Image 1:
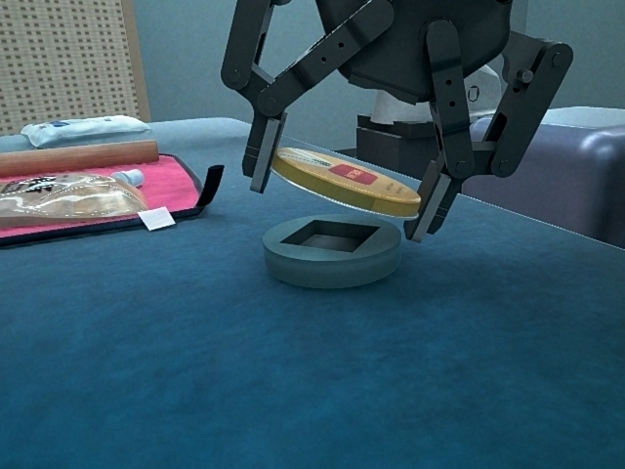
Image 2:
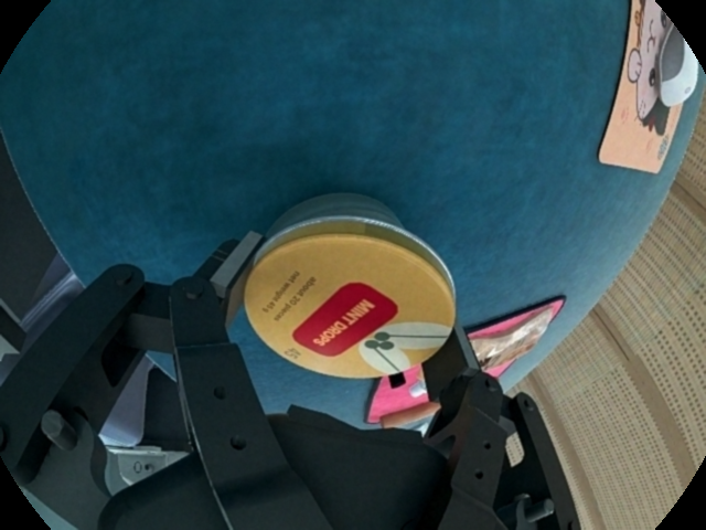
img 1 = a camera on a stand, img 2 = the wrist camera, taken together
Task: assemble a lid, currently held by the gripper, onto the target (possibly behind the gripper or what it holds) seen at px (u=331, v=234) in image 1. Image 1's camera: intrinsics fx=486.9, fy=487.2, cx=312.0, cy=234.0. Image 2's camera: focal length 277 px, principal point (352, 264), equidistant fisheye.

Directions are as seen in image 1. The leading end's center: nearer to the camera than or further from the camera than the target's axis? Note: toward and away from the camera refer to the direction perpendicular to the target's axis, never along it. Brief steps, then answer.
Image 1: leading end at (343, 189), target at (331, 234)
Image 2: leading end at (349, 309), target at (340, 277)
Let g be the gap along the axis, d the offset away from image 1's camera, and s the offset to the right in image 1
s ≈ 7.0 mm
In image 1 it looks 22.1 mm out along the axis: 0.94 g + 0.33 d = 22.1
In image 2 it looks -0.4 mm across the axis (right is positive): -0.57 d - 0.82 s = -0.4
Solving: g = 26.8 mm, d = -9.4 mm
Answer: nearer
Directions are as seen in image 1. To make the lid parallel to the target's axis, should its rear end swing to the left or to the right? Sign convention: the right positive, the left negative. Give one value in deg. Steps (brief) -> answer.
Leading end at (343, 189)
10 mm back along its center line: (350, 170)
If it were straight, that would be at (343, 169)
The difference has a component of 7.1 px to the right
At about 2.03 px/mm, that's 7.1 / 2.03 = 3.5 mm
Its rear end leans asin(3.5 / 10) = 20° that way, so its leading end points to the left
Answer: -20
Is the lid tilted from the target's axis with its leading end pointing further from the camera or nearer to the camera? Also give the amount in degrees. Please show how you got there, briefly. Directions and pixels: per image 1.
If it were straight, the lid would be seen about 76° from end-on
It's seen about 79° from end-on
Its rear end leans 79 - 76 = 3° further from the camera, so its leading end points nearer to the camera
Answer: 3 deg nearer
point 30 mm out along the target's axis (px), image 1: (329, 179)
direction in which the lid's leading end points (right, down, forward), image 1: [-0.31, 0.91, 0.29]
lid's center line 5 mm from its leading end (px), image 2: (347, 319)
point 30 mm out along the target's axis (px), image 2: (357, 331)
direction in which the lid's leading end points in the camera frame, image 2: [0.08, -0.62, 0.78]
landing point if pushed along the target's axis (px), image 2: (333, 260)
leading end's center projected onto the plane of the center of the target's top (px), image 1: (345, 239)
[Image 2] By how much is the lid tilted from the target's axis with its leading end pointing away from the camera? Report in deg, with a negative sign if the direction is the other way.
10
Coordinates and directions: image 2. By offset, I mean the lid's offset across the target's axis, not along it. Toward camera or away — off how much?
11.6 mm toward the camera.
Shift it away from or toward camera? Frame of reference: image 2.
Away
